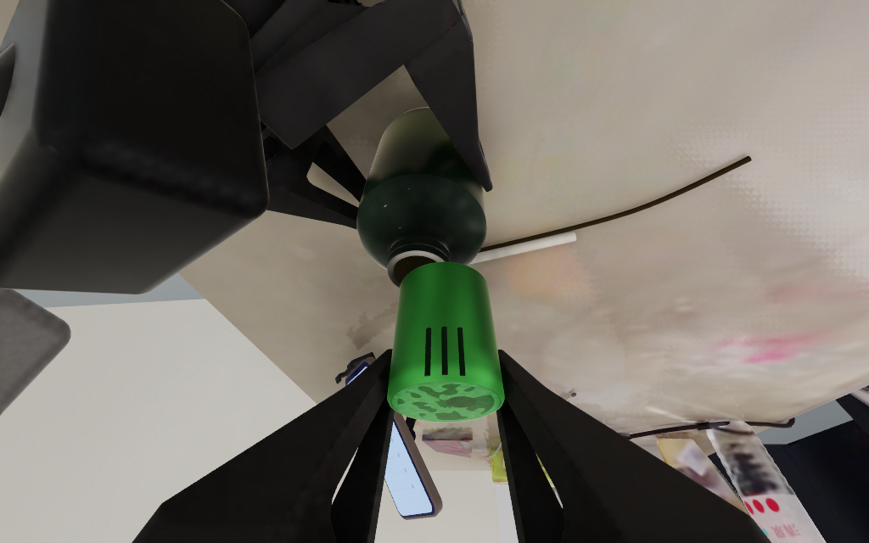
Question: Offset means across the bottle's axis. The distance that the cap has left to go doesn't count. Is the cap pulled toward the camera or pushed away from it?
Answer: pushed
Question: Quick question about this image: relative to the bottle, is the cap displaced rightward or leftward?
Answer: It's displaced rightward.
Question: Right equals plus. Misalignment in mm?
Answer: 11 mm
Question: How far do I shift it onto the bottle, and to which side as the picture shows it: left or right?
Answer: 11 mm to the left
